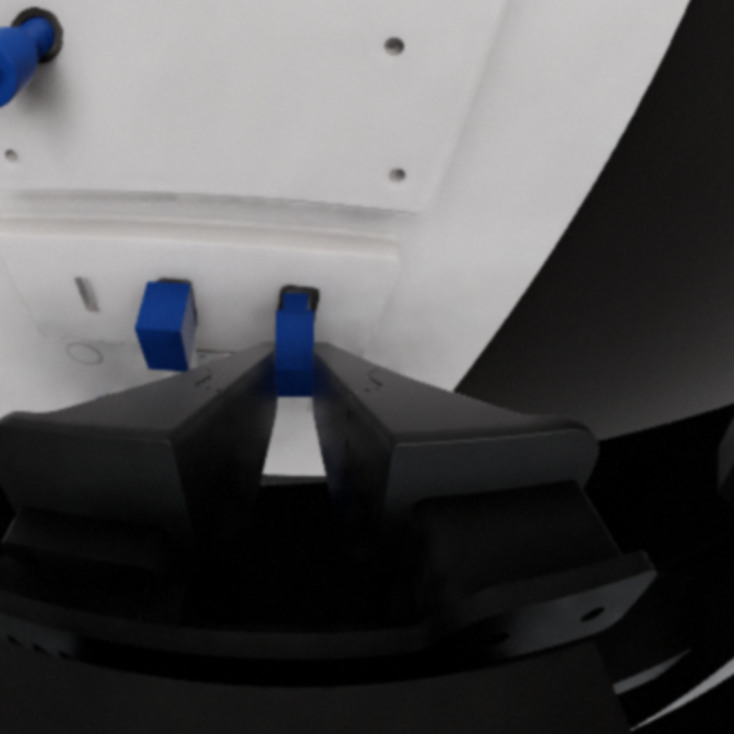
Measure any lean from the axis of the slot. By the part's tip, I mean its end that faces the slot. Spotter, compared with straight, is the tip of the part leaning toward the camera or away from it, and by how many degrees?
Away from the camera, 16°
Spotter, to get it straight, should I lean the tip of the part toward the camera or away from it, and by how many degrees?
Toward the camera, 16°
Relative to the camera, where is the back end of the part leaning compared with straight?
Toward the camera
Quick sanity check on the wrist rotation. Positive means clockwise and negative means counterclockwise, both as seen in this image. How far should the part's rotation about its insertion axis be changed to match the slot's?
6°
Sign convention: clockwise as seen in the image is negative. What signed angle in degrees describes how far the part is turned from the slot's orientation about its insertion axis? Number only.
6
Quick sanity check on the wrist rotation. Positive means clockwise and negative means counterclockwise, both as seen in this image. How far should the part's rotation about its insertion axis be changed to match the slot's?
6°
